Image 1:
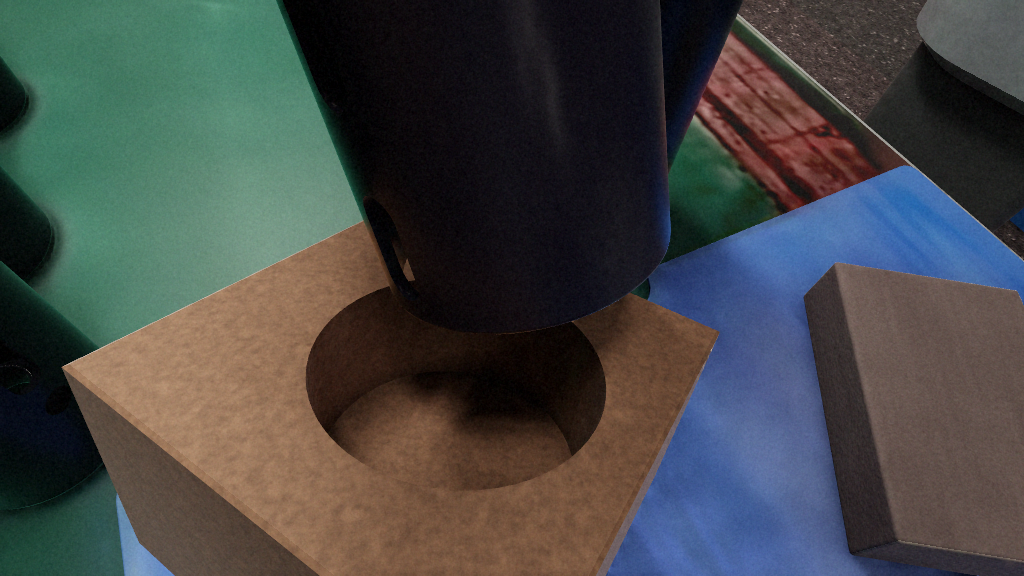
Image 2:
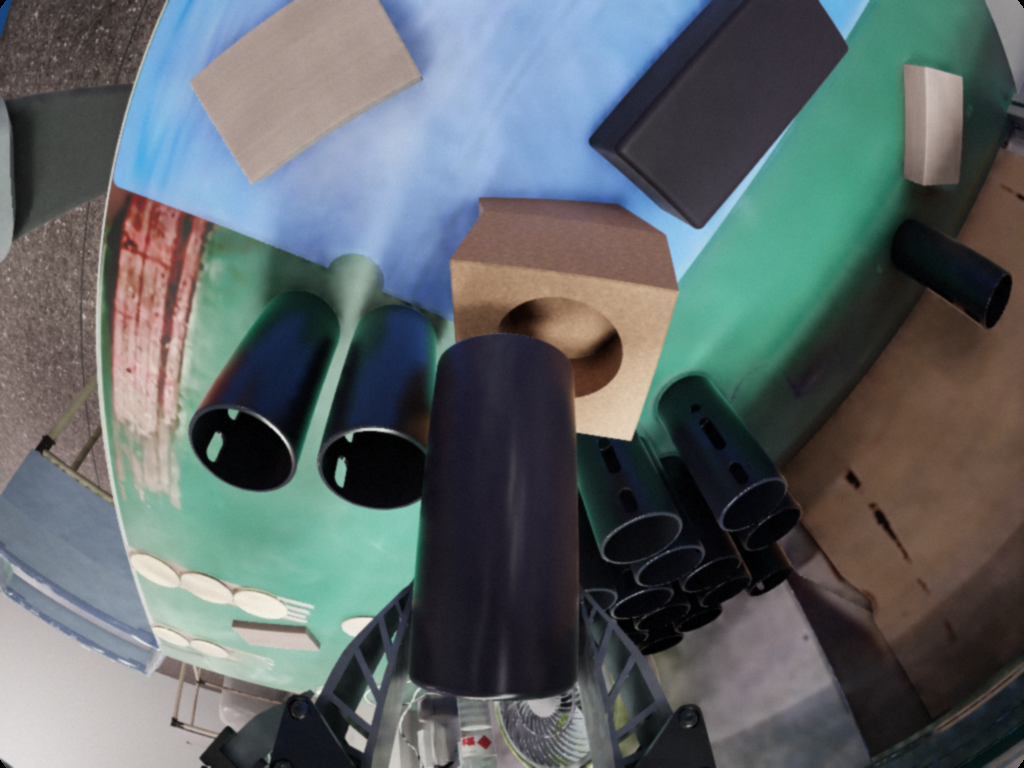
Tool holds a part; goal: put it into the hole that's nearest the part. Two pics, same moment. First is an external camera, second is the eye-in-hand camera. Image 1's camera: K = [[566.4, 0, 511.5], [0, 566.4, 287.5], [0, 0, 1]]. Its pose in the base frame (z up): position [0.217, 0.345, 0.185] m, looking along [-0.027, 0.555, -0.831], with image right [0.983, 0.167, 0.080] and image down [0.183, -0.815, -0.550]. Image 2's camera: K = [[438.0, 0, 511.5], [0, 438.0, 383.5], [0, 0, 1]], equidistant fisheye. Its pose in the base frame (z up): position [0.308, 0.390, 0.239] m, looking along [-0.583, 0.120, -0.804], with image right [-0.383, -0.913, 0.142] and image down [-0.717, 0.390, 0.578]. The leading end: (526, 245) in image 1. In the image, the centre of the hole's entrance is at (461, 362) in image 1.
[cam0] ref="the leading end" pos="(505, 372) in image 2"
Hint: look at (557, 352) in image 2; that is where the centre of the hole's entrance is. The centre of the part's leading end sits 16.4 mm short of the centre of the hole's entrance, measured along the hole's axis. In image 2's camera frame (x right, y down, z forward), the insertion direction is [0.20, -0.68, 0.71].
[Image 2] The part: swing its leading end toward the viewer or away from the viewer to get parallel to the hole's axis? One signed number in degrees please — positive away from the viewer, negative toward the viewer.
15
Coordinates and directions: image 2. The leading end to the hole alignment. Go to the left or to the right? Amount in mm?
18 mm right
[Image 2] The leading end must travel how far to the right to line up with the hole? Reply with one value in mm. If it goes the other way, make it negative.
18
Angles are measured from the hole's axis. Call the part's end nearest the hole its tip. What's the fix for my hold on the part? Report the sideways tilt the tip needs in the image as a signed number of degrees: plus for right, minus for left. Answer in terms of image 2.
12°
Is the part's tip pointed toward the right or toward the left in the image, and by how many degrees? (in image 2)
Toward the left, 12°
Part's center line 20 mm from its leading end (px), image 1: (504, 144)
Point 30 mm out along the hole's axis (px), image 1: (478, 214)
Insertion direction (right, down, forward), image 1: [-0.13, 0.81, 0.57]
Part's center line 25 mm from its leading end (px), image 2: (502, 432)
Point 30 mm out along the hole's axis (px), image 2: (547, 405)
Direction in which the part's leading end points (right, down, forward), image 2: [0.03, -0.87, 0.49]
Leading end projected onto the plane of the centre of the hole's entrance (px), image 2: (513, 345)
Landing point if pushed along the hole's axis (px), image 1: (514, 314)
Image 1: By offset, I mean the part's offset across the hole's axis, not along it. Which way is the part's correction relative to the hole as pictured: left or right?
Left
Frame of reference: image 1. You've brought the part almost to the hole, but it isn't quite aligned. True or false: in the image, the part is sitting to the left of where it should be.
False
